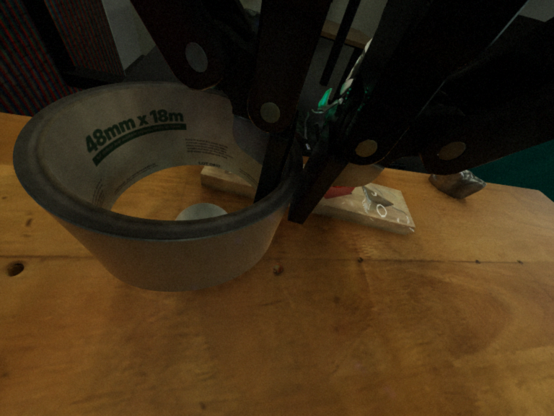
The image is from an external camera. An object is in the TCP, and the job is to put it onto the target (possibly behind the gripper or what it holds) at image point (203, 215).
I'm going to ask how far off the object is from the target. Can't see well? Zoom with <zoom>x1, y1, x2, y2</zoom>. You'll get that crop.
<zoom>30, 100, 300, 370</zoom>
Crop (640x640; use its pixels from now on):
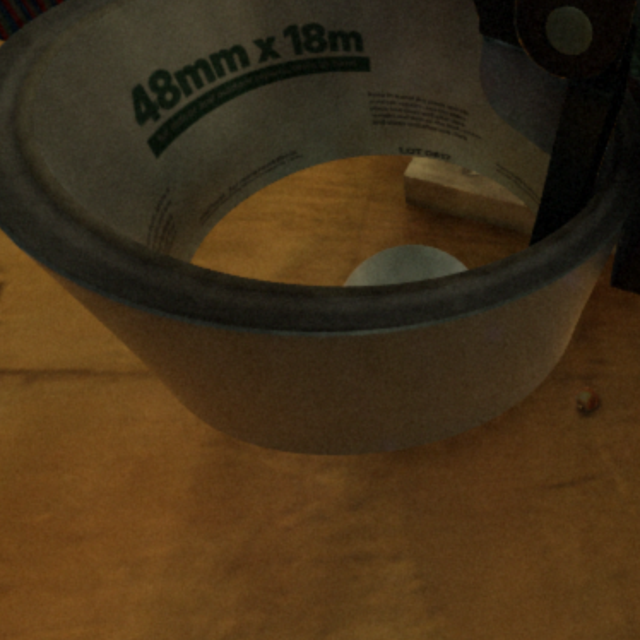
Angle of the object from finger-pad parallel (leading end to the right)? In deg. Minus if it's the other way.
0
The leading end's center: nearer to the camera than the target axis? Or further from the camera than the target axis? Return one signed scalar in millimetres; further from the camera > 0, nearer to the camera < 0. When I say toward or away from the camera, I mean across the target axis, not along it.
-2.5
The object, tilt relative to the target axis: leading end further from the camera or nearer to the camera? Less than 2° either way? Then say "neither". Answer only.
neither
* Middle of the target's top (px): [410, 274]
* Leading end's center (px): [392, 261]
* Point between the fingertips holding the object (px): [596, 237]
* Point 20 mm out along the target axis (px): [407, 222]
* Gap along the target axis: 9.5 mm
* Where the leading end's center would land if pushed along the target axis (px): [394, 283]
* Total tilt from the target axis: 0°
